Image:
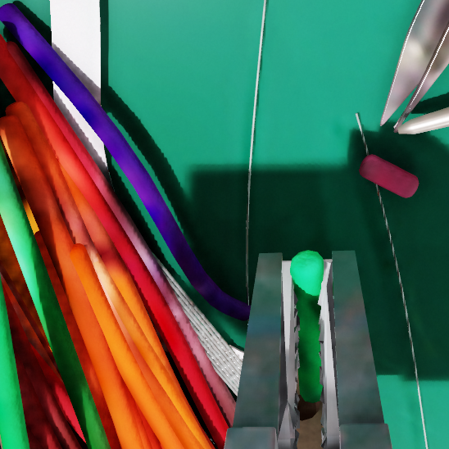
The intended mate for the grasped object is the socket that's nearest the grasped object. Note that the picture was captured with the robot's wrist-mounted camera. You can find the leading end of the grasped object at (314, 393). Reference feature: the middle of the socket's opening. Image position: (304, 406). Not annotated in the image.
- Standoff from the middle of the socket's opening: 1 mm
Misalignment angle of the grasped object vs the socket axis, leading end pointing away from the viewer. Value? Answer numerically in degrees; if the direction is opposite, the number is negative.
0.5
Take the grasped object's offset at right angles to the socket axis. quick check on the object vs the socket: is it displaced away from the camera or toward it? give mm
away from the camera, 2 mm
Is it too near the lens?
No
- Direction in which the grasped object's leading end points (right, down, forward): [0.03, 0.73, 0.68]
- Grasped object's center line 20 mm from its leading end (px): (311, 340)
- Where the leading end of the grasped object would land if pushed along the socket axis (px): (314, 396)
